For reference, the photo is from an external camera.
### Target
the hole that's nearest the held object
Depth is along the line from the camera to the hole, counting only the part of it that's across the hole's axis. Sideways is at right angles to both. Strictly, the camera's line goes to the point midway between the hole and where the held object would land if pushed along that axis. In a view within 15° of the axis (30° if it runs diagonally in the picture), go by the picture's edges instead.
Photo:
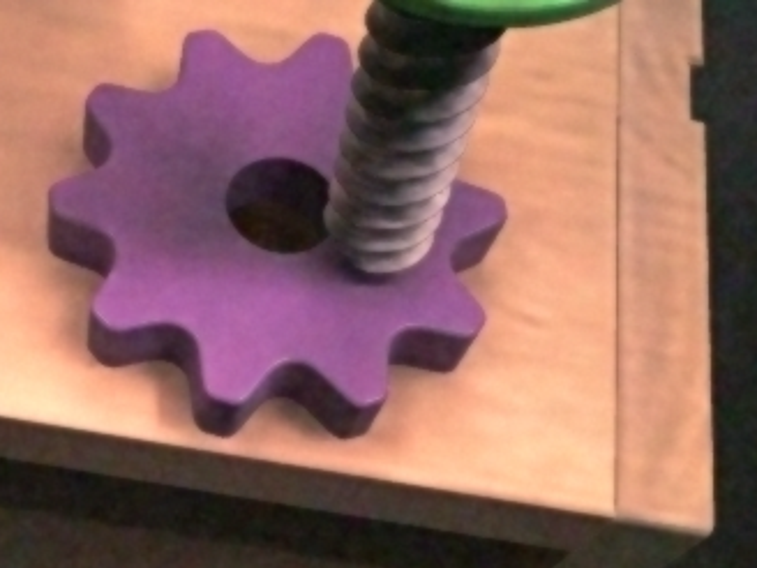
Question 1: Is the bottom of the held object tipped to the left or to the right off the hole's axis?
right
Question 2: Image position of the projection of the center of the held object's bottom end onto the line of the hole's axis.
(285, 191)
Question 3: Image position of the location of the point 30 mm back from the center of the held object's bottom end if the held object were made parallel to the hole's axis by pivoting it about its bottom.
(470, 42)
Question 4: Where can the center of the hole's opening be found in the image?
(282, 204)
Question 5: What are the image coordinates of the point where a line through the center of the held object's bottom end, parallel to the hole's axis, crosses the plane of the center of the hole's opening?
(377, 247)
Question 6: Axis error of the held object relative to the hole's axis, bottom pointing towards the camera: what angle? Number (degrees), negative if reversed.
1
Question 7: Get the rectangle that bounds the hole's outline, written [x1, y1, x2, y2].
[225, 157, 338, 252]
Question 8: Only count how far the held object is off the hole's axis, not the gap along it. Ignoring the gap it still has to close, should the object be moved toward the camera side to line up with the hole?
No
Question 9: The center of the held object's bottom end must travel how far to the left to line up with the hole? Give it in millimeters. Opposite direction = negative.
12.1
